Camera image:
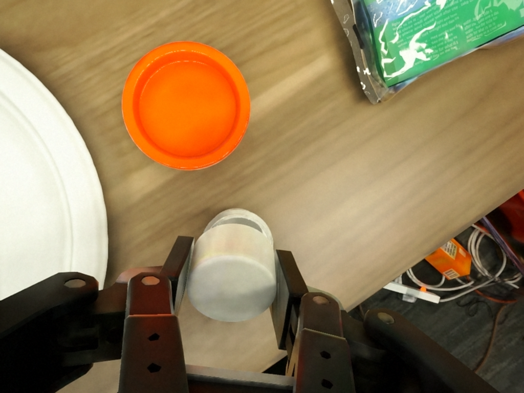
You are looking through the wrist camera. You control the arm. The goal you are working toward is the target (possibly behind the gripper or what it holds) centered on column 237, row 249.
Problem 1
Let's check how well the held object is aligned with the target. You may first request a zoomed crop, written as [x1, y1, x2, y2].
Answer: [160, 170, 320, 330]
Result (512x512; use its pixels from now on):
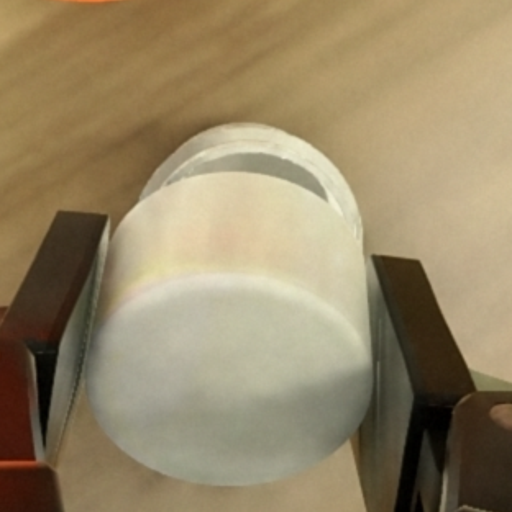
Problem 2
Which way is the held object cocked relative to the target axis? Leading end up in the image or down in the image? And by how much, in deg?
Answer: Up, 30.6°
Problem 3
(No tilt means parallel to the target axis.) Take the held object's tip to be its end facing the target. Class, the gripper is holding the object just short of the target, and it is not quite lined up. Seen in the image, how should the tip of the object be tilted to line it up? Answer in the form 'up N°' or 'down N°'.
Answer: down 30.6°
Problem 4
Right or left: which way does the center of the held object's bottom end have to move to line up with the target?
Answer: Right
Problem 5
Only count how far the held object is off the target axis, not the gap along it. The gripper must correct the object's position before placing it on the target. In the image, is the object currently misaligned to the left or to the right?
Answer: To the left
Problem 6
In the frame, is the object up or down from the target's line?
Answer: It's down from the line in the frame.
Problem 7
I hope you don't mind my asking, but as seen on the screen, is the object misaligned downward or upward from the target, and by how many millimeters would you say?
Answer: Downward, 1 mm
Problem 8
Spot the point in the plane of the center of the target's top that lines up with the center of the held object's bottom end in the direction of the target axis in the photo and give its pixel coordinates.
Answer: (235, 266)
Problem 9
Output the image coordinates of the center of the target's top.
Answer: (248, 255)
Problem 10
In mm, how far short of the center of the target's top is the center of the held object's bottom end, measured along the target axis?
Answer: Unclear when looking along the axis: probably 5 to 22 mm. A side view would help.
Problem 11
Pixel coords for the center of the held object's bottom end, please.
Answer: (235, 277)
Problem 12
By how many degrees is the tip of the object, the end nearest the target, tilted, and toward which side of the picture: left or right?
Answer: 2.3° to the right
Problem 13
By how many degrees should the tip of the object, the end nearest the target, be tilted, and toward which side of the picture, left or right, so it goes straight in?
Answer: 2.3° to the left
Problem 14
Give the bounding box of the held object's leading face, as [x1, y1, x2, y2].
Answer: [104, 170, 364, 373]
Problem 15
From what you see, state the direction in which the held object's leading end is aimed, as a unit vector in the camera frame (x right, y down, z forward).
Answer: [-0.03, -0.51, 0.86]
